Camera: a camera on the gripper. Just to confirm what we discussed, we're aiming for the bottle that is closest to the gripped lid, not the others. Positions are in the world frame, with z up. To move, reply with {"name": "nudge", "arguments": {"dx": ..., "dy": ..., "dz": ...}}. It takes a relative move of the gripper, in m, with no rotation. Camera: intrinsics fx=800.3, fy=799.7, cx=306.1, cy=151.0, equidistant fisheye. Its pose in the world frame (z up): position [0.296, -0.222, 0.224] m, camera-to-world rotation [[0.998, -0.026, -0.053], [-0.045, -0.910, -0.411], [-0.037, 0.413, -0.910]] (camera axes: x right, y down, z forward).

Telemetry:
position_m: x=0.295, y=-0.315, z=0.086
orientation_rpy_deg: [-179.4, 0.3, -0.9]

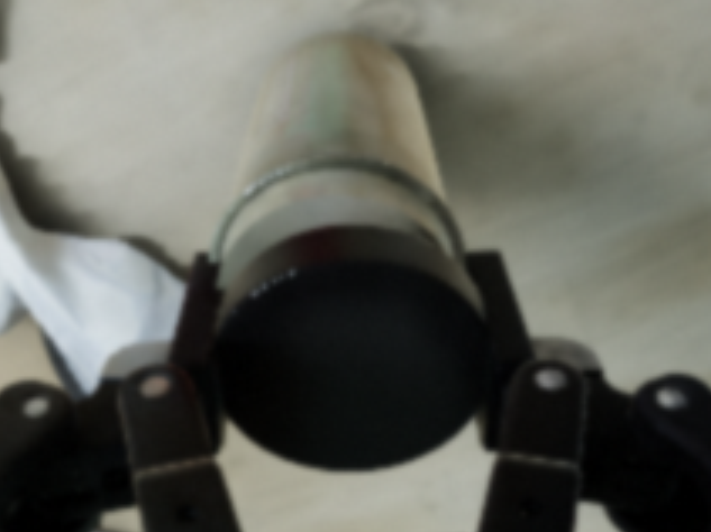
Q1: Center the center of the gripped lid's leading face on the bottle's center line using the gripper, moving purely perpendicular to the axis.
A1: {"name": "nudge", "arguments": {"dx": -0.003, "dy": 0.006, "dz": 0.000}}
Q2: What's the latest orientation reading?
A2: [-179.4, 0.3, -0.9]
